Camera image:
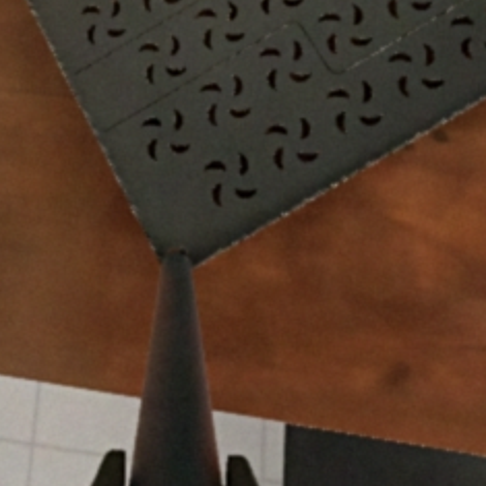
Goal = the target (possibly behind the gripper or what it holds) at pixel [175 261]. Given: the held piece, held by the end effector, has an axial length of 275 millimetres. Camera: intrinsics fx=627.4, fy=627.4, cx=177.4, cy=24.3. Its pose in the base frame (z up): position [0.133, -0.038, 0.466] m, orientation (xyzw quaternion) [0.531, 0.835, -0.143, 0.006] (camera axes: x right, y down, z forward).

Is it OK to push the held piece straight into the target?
Not yet. Tilt the held piece's rear end 9.4° left, pivoting on its leading end. Shift the held piece 1.0 mm left and 0.7 mm up in the image. Then guide it straight in.

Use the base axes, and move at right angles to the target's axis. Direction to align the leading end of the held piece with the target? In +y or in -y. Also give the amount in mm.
1.2 mm -y

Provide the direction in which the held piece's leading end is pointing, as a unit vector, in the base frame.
[0.05, -0.16, -0.99]

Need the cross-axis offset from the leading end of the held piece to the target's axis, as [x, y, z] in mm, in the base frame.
[-0.2, -1.2, 0.0]

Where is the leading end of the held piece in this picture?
(175, 263)

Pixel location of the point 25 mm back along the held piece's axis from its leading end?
(175, 271)

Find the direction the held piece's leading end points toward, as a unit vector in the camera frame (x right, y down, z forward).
[0.00, 0.21, 0.98]

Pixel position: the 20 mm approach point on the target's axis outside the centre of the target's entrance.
(168, 266)

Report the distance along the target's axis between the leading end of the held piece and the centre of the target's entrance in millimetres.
Can't tell exactly from nearly end-on: probably 0 to 13 mm. A look from the side would help.

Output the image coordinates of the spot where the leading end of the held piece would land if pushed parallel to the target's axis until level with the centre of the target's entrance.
(176, 263)
